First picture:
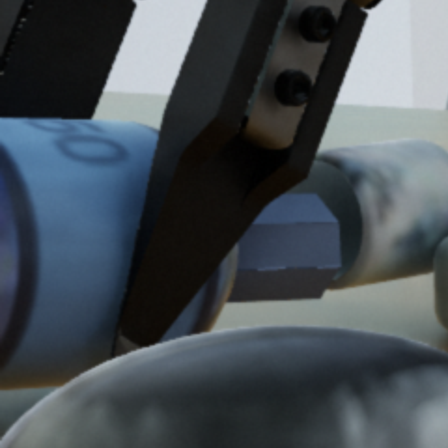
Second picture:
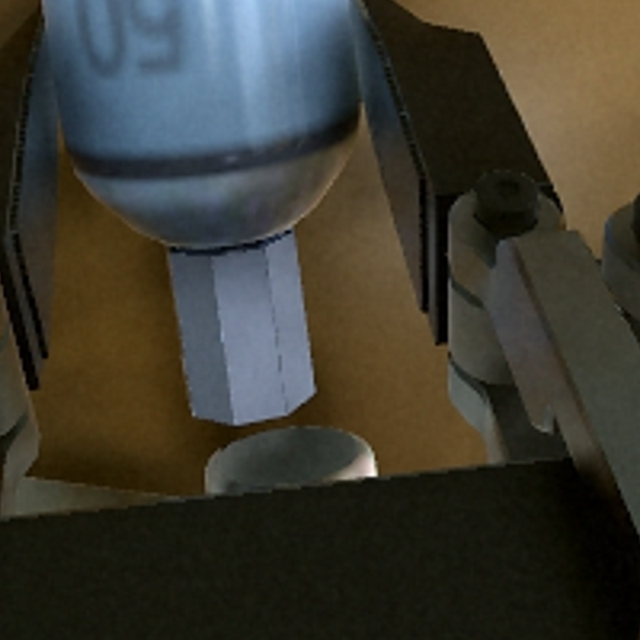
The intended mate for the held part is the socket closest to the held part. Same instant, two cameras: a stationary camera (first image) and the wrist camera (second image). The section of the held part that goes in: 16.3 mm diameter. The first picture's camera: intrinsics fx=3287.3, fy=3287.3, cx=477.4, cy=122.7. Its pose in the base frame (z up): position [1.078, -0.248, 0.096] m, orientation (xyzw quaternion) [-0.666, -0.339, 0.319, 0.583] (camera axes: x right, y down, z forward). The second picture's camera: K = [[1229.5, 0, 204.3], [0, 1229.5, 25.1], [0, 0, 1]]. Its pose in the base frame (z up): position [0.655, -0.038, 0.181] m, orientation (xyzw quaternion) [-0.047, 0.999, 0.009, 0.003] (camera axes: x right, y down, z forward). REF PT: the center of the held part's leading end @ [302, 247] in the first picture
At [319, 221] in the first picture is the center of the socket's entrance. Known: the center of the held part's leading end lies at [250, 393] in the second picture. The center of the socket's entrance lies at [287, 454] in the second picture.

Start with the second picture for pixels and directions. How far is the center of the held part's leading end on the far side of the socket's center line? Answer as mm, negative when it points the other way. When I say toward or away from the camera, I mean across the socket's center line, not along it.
3
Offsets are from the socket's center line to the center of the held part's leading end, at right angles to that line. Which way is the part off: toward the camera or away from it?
Away from the camera, 3 mm.
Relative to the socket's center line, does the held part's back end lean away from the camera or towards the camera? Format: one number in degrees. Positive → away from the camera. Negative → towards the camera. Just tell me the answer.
-6
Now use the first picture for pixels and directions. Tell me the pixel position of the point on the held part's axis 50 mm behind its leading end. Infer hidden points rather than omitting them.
[55, 253]
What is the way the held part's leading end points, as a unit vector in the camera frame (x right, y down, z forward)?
[0.67, 0.01, 0.74]
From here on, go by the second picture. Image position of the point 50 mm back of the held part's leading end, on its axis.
[199, 25]
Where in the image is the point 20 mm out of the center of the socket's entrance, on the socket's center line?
[268, 304]
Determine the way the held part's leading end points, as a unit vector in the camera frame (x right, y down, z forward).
[0.14, 0.98, 0.13]
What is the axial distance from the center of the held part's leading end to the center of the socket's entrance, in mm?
8 mm
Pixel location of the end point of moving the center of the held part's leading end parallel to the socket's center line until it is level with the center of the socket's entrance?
[257, 450]
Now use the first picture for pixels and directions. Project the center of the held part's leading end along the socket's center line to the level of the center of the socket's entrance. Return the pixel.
[337, 241]
